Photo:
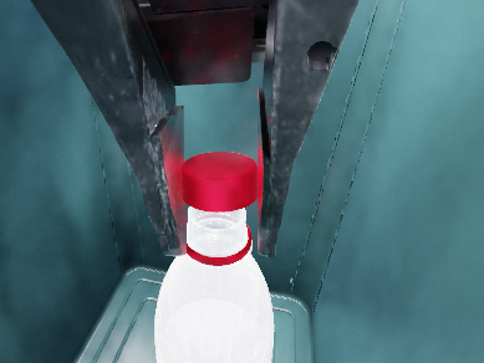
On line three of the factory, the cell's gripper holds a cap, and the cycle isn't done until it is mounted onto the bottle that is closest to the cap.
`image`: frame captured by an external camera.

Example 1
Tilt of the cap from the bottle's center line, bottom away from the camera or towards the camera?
Towards

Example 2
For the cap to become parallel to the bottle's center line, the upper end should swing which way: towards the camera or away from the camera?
Towards

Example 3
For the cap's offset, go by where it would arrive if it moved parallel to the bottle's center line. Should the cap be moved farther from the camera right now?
No

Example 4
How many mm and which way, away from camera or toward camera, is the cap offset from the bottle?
2.5 mm away from the camera.

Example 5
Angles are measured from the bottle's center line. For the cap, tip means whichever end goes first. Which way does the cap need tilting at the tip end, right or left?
Left

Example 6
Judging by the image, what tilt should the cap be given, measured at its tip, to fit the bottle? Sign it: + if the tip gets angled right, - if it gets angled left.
-3°
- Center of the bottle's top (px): [216, 211]
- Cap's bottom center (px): [219, 193]
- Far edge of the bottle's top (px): [217, 193]
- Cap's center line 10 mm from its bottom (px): [218, 171]
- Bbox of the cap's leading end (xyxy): [181, 177, 257, 212]
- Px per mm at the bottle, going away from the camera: 1.5
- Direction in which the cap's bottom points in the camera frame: [0.06, 0.93, 0.37]
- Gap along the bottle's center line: 7.7 mm
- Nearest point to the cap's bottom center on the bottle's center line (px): [217, 196]
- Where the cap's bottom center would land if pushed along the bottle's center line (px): [219, 207]
